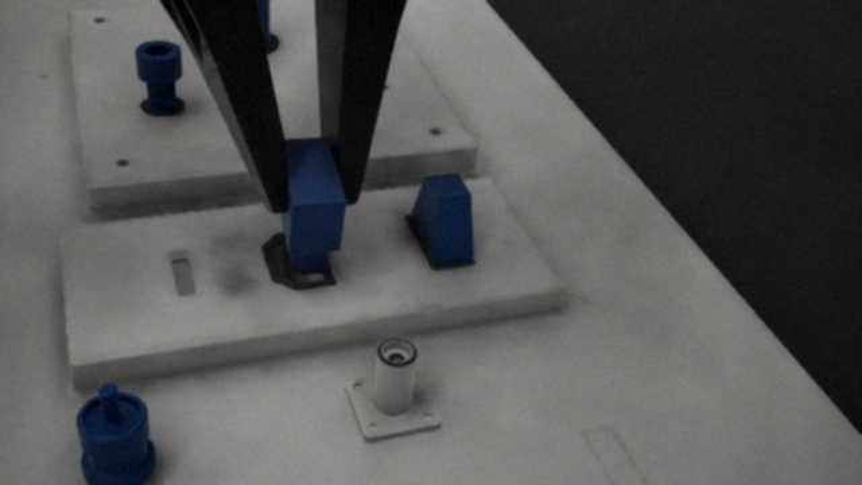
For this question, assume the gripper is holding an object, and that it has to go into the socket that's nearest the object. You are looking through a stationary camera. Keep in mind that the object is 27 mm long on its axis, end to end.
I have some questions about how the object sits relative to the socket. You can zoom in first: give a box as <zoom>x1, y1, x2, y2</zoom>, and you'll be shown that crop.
<zoom>190, 100, 440, 350</zoom>
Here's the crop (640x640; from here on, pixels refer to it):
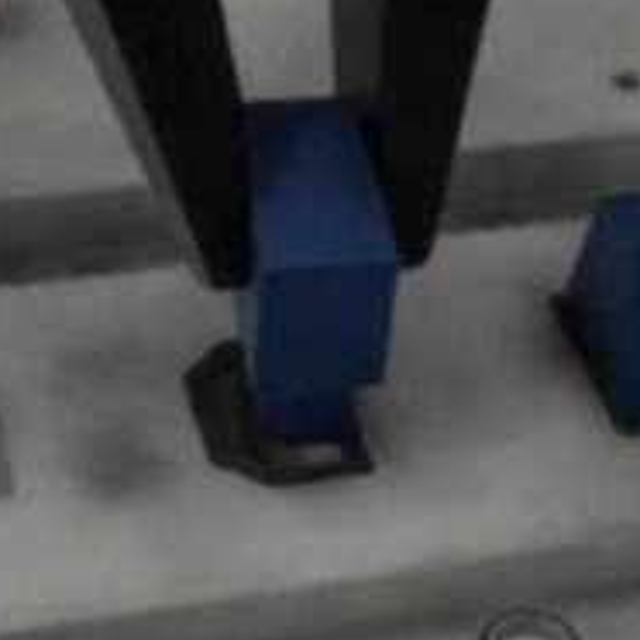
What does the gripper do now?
Swing the object's rear end 3 degrees to the left and 10 degrees away from the viewer, pivoting on its lower end. Move the object 1.8 mm to the left. Then slide it straight in.
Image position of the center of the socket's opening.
(272, 407)
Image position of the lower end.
(291, 380)
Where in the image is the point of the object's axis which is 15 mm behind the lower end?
(301, 271)
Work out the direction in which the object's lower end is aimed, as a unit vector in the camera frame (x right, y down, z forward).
[-0.15, 0.67, 0.73]
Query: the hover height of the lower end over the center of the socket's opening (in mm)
3.5 mm
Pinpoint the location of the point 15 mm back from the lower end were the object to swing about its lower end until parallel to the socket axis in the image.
(293, 251)
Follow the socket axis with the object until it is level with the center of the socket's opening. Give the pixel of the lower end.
(291, 408)
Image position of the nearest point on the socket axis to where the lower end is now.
(272, 379)
